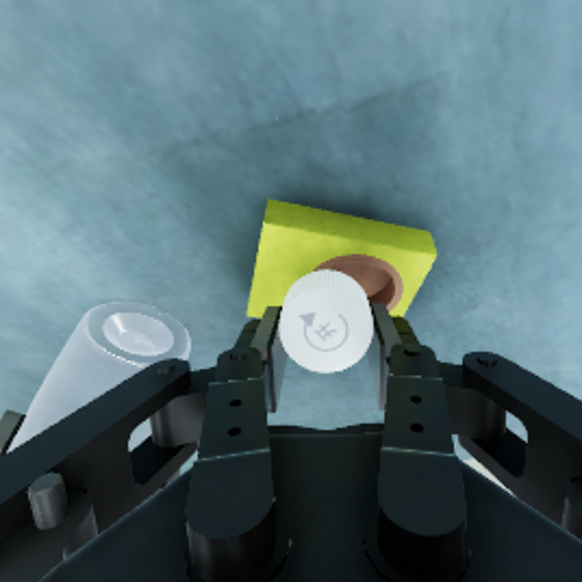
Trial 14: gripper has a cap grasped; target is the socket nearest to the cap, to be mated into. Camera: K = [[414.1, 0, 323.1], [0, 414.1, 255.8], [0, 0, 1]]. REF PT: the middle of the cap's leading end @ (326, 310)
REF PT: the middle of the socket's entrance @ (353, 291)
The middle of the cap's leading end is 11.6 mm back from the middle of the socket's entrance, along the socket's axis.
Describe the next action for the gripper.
Swing the cap's rear end 28 degrees further from the camera, pivoting on its leading end. Shift the cap 10.7 mm to the right and 2.2 mm further from the camera. Then slide it straight in.
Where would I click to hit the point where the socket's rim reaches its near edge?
(353, 260)
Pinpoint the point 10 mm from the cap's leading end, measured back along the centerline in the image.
(326, 321)
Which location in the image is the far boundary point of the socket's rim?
(353, 318)
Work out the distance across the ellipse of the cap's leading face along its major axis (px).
85
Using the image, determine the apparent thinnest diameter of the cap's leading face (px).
80
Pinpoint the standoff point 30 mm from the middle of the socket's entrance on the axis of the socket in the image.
(357, 355)
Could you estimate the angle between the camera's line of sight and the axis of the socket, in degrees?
46
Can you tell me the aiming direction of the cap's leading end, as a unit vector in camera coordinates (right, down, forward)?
[0.01, -0.22, 0.97]
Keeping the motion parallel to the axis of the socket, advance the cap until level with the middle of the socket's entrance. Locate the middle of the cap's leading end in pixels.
(326, 288)
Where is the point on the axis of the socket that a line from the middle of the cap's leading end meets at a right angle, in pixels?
(355, 313)
